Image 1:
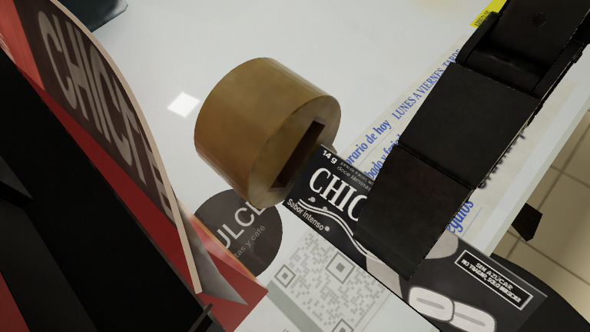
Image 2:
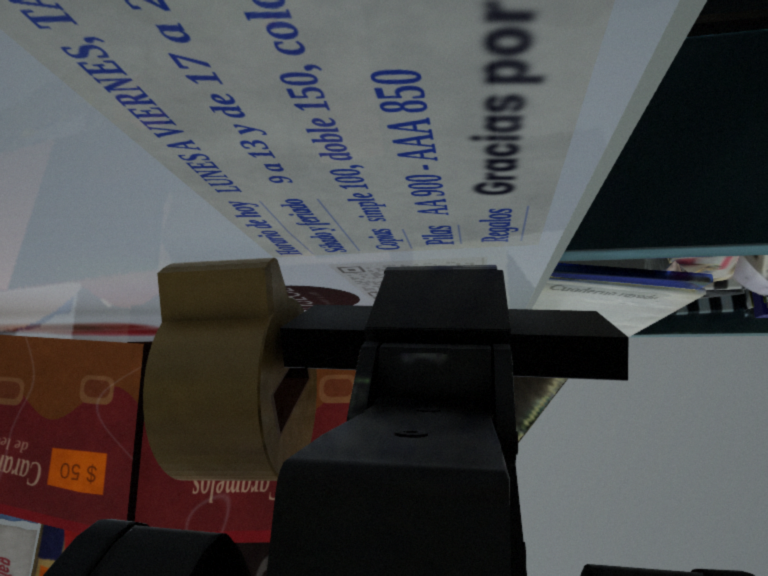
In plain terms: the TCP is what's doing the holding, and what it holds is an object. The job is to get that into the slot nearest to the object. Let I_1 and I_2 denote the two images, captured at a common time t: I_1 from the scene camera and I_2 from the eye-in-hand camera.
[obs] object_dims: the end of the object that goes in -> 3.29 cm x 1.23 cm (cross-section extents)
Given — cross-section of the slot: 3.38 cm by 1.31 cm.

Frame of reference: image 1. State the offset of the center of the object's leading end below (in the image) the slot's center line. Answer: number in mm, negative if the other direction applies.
4.9

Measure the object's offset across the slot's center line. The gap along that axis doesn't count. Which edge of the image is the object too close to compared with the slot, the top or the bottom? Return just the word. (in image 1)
bottom

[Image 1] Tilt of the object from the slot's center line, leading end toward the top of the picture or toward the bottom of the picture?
Down

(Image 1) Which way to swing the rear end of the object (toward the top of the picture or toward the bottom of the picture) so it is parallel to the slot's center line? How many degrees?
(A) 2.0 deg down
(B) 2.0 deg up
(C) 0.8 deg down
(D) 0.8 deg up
A

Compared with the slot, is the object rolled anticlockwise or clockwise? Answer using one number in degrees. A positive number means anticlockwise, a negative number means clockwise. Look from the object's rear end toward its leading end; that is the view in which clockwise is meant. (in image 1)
-8.8

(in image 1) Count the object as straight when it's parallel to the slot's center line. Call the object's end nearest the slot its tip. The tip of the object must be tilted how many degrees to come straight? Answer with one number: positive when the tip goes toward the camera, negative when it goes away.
+3.1°

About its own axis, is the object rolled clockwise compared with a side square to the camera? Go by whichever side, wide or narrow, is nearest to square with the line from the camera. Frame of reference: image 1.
No

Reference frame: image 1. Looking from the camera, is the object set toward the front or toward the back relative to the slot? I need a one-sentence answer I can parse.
It is set toward the back.

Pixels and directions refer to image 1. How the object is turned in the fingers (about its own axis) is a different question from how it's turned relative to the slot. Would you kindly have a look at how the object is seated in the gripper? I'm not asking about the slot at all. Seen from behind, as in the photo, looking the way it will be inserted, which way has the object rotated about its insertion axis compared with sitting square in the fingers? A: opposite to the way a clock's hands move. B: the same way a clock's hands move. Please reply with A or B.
B

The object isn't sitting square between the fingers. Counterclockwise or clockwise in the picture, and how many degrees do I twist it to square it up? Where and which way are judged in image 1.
Counterclockwise, 10.6°
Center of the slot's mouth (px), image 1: (298, 156)
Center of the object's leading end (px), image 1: (304, 175)
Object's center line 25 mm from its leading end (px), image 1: (346, 206)
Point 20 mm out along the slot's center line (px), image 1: (333, 183)
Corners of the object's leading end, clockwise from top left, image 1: (320, 143), (328, 149), (290, 204), (279, 202)
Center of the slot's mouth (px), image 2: (293, 385)
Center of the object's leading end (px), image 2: (299, 333)
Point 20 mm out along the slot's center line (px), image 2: (353, 384)
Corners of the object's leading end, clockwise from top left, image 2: (279, 328), (313, 304), (314, 337), (282, 367)
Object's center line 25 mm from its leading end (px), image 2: (373, 335)
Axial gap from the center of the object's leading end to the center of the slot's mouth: 1.7 mm
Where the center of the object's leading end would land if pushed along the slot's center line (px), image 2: (293, 333)
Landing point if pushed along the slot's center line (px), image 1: (302, 173)

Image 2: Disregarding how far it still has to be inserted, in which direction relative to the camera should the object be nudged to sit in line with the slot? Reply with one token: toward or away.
toward

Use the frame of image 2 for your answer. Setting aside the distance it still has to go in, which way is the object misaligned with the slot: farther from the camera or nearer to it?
Farther
